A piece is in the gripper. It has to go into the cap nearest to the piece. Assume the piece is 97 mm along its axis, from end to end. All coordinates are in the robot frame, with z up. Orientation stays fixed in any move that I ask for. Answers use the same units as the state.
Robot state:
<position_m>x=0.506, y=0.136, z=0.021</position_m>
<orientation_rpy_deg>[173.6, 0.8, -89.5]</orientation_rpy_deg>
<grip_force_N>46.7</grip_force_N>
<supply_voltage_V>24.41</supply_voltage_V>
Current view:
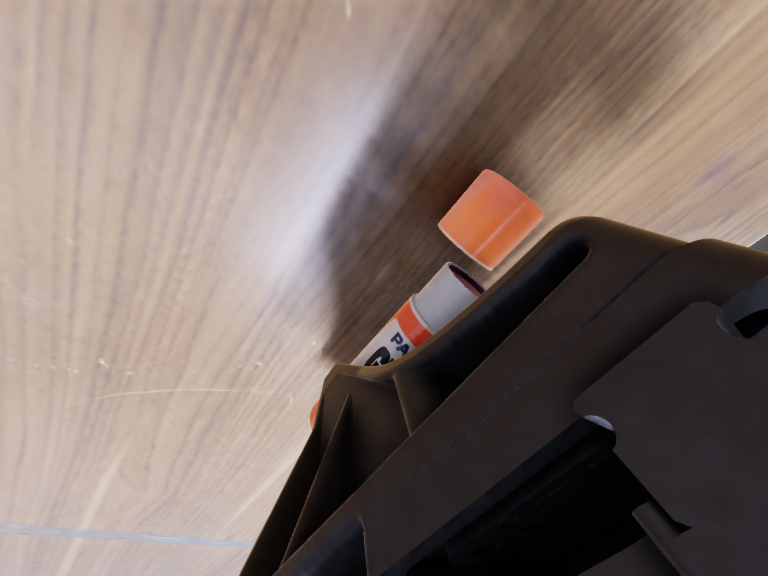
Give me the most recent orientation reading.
[173.6, 0.8, -89.5]
